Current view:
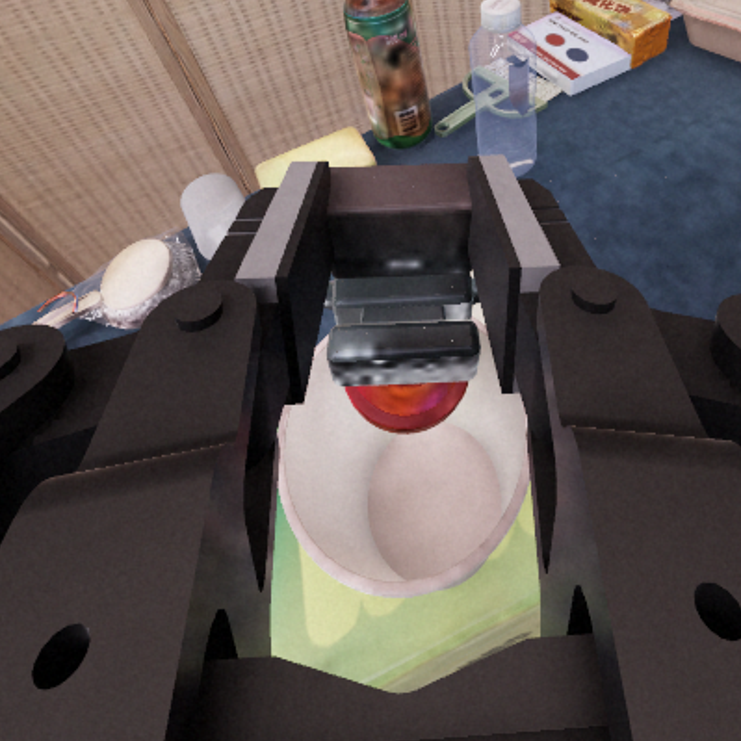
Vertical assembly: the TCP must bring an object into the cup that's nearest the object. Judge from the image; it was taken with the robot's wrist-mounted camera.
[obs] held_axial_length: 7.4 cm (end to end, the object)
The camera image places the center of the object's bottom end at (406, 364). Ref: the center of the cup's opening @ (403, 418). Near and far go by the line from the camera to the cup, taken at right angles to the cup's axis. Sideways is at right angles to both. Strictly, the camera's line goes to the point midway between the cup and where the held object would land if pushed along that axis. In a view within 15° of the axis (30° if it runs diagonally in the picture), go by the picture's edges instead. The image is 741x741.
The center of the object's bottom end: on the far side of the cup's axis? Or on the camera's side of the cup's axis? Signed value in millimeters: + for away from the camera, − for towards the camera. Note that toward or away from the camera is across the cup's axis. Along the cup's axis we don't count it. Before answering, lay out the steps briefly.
Bottom at (406, 364), cup at (403, 418)
Gap along the axis ≈ 9.4 mm
Pushed straight in, it lands at (411, 378)
Its miss has a component of 31.3 px away from the camera
Scale that way ≈ 3.5 px/mm
Offset = 31.3 / 3.5 = 8.9 mm
Answer: 8.9
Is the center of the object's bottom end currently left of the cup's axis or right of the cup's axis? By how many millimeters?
right, 6.5 mm
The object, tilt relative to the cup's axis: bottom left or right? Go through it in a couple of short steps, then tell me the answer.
Bottom at (406, 364)
50 mm back along its center line: (402, 268)
If it were straight, that would be at (371, 267)
The difference has a component of 28.4 px right
At about 4.47 px/mm, that's 28.4 / 4.47 = 6.4 mm
Its top leans asin(6.4 / 50) = 7° that way, so its bottom points left
Answer: left
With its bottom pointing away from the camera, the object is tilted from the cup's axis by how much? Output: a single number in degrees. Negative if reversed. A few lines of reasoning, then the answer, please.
Bottom at (406, 364)
50 mm back along its center line: (402, 268)
If it were straight, that would be at (371, 267)
The difference has a component of 12.8 px towards the camera
At about 3.72 px/mm, that's 12.8 / 3.72 = 3.4 mm
Its top leans asin(3.4 / 50) = 4° that way, so its bottom points away from the camera
Answer: 4
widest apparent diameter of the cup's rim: 277 px
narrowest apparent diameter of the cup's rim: 236 px
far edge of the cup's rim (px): (364, 317)
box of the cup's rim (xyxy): [286, 306, 525, 579]
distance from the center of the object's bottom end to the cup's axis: 11.0 mm
